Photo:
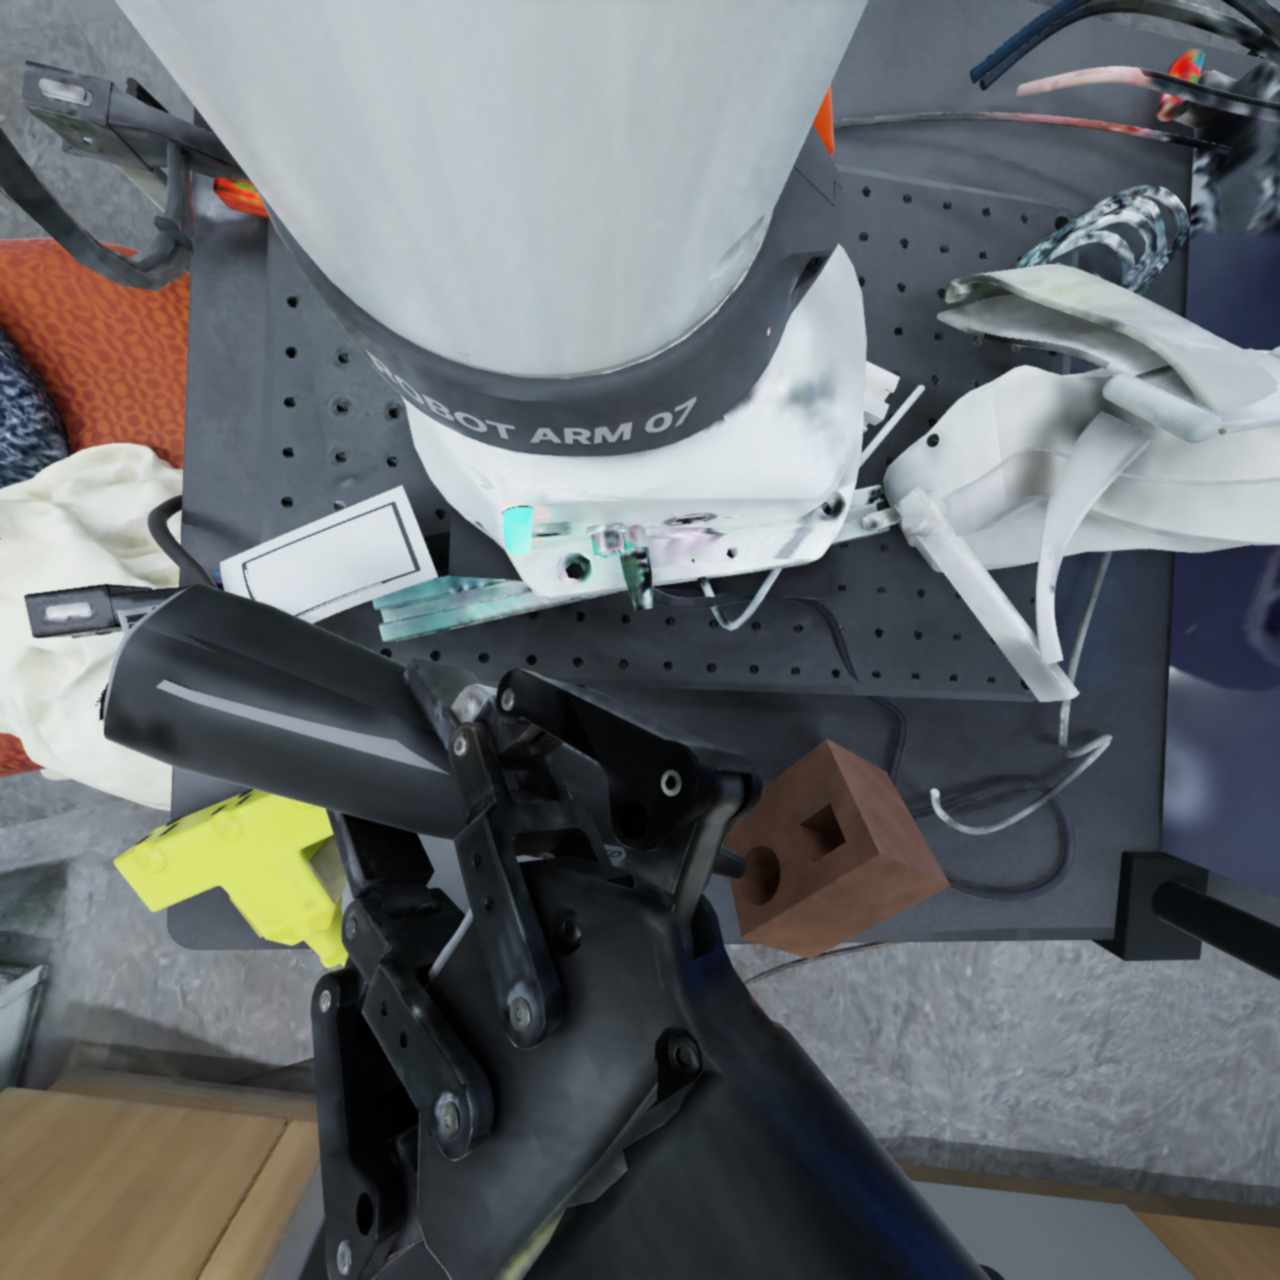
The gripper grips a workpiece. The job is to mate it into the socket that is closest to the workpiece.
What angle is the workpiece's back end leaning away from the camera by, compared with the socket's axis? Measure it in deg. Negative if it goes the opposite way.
-1

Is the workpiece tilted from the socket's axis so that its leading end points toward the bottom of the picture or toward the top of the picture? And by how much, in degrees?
1 degree up

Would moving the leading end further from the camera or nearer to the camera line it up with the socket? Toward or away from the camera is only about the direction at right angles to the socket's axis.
further

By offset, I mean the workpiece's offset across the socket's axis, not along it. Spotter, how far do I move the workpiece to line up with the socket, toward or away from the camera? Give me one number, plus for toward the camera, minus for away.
-3.4 mm

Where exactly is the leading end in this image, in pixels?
x=737, y=866

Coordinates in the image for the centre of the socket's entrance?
x=759, y=874

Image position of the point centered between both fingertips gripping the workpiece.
x=396, y=733

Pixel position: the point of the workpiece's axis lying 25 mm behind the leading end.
x=693, y=851

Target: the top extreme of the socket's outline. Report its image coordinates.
x=766, y=846

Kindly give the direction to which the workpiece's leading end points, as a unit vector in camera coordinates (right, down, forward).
[0.81, 0.43, 0.39]

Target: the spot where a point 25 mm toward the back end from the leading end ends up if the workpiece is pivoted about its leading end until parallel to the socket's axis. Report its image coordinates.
x=693, y=850

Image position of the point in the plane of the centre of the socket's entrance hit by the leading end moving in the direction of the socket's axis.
x=764, y=876
